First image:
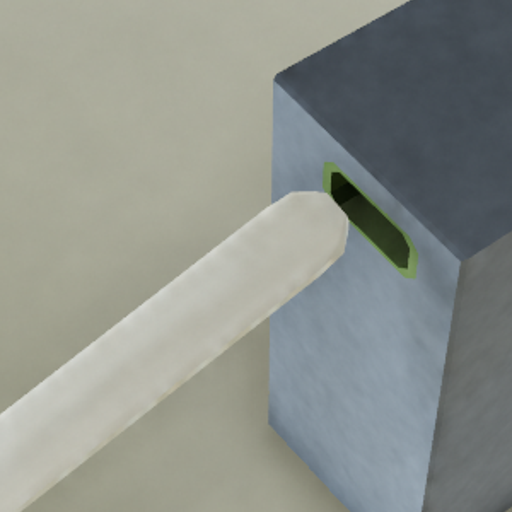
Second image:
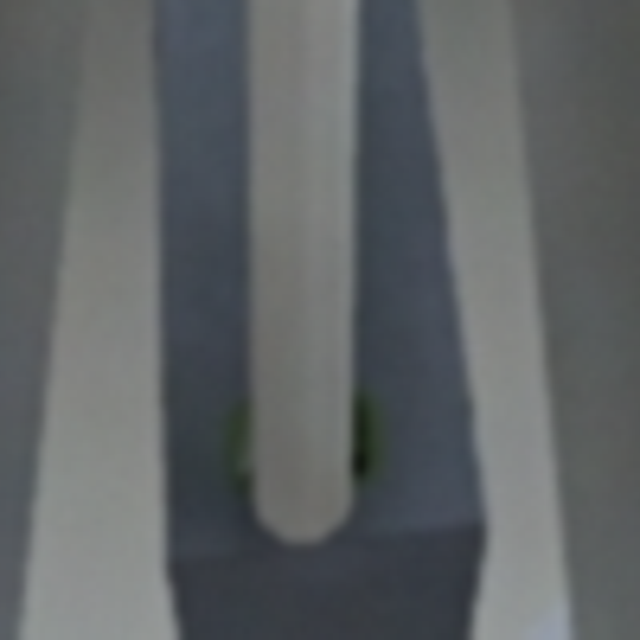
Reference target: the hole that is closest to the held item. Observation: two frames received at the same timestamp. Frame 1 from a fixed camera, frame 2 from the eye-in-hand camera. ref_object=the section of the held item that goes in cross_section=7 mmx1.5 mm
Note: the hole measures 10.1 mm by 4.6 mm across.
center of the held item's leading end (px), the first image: (337, 207)
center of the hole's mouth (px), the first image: (369, 220)
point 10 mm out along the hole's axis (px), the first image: (273, 278)
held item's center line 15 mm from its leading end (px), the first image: (187, 324)
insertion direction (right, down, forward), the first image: [0.74, -0.51, 0.44]
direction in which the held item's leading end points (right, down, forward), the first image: [0.76, -0.62, 0.16]
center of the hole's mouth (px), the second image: (305, 441)
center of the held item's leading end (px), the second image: (301, 529)
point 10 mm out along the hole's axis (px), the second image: (304, 397)
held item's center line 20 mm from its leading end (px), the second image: (302, 328)
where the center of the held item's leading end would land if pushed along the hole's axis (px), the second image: (302, 547)
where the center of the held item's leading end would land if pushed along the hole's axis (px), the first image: (379, 181)

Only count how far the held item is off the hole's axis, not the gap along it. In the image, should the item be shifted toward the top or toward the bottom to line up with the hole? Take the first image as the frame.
Toward the bottom

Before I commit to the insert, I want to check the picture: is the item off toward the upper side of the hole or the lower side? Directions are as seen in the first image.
It's off toward the upper side in the picture.

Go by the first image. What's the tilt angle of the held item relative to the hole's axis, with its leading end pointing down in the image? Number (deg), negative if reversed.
-7

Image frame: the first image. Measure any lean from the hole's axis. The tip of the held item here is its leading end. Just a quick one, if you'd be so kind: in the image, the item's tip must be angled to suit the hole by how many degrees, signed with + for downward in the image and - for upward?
+7°

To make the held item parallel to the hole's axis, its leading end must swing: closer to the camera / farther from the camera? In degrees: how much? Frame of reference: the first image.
16° farther

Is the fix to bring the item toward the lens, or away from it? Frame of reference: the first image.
Away from the lens, 5.3 mm.

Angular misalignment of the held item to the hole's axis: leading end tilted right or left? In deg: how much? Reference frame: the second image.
1° left
